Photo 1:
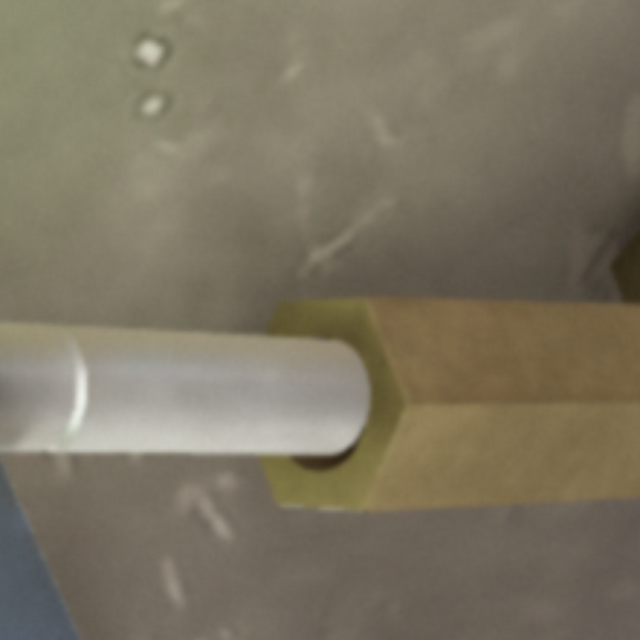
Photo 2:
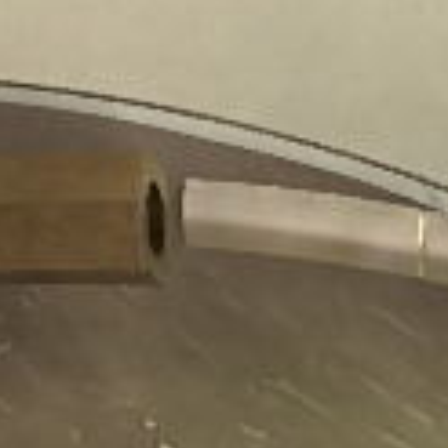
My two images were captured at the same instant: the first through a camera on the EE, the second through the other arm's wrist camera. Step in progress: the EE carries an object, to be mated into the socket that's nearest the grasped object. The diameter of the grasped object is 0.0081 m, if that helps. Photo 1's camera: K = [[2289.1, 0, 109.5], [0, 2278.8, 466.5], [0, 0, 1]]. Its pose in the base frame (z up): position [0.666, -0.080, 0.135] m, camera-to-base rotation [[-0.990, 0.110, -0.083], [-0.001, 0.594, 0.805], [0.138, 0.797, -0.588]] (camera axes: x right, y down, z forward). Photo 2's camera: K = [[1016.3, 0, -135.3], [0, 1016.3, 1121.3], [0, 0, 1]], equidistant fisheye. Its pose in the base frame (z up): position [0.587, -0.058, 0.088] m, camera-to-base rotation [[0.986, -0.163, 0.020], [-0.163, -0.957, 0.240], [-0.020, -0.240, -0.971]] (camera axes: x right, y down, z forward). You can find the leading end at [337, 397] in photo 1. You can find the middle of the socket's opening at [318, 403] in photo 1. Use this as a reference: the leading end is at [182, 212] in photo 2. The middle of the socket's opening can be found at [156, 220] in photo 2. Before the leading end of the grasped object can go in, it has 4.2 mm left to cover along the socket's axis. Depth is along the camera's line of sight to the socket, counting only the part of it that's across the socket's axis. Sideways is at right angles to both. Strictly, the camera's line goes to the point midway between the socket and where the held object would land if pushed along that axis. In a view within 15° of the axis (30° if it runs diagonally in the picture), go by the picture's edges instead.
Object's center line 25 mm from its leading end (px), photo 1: [46, 388]
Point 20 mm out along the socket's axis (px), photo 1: [104, 406]
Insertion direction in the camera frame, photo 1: [0.78, -0.03, 0.63]
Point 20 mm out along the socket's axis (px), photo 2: [333, 233]
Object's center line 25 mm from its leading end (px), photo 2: [417, 243]
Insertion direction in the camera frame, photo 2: [-0.89, -0.26, 0.37]
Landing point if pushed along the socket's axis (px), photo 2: [143, 211]
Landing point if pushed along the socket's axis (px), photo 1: [380, 396]

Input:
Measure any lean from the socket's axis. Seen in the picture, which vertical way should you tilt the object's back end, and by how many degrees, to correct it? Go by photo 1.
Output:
Down, 2°

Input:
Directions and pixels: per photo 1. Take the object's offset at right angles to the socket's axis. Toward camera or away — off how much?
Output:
6 mm toward the camera.

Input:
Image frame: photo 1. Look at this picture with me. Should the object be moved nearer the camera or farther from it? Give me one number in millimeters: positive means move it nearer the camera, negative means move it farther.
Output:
-6 mm

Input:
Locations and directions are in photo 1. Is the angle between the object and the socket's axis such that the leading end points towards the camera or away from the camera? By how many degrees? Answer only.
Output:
Towards, 1°

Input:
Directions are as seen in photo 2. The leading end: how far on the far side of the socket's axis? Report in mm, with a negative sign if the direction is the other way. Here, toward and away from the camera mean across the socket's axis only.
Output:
-6
